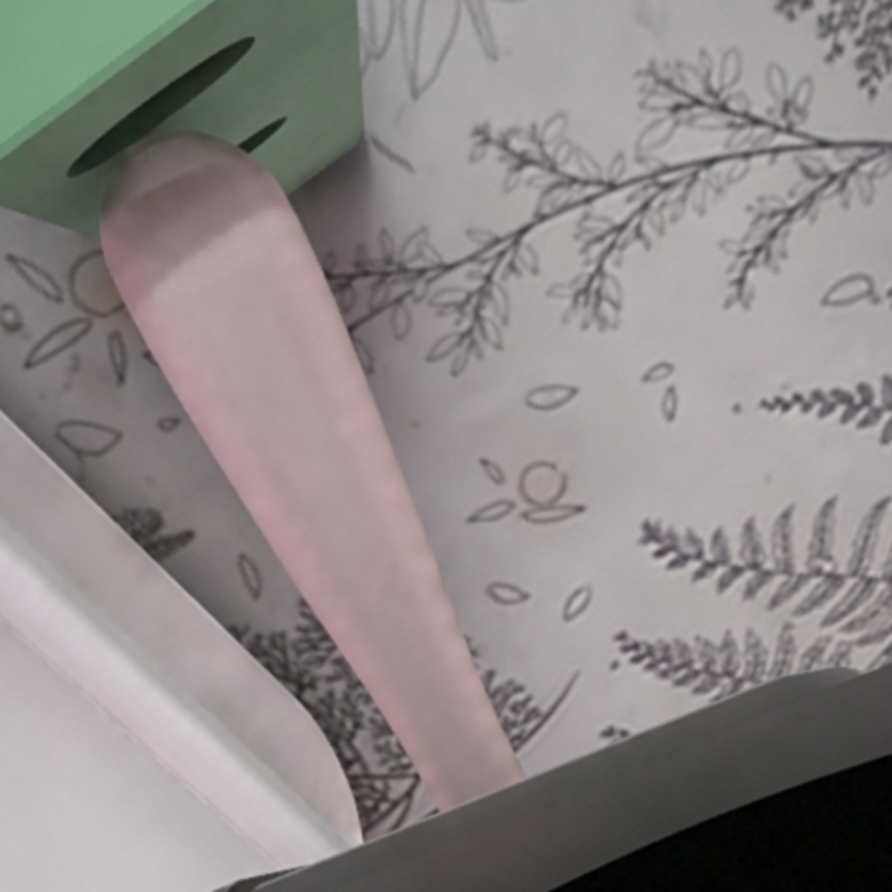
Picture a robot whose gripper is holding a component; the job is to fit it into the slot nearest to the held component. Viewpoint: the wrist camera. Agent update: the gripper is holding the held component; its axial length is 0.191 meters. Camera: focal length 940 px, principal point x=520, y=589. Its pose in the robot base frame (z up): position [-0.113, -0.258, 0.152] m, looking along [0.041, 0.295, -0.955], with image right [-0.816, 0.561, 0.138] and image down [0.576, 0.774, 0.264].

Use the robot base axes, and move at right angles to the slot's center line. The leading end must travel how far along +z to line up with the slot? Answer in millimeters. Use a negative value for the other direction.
2.7
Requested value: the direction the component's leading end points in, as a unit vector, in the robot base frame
[-0.18, -0.98, -0.01]
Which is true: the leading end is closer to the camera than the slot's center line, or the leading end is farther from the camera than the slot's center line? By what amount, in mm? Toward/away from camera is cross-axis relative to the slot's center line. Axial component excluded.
2.9 mm farther
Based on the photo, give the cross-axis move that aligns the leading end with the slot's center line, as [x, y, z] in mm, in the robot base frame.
[-2.3, 0.0, 2.7]
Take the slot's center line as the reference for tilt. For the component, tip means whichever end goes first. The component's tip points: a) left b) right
b
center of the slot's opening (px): x=160, y=107
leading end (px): x=149, y=136
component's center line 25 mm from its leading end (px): x=294, y=421
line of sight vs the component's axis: 76 degrees
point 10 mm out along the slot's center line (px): x=243, y=221
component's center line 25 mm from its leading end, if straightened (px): x=339, y=394
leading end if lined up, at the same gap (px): x=164, y=112
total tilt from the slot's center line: 11 degrees
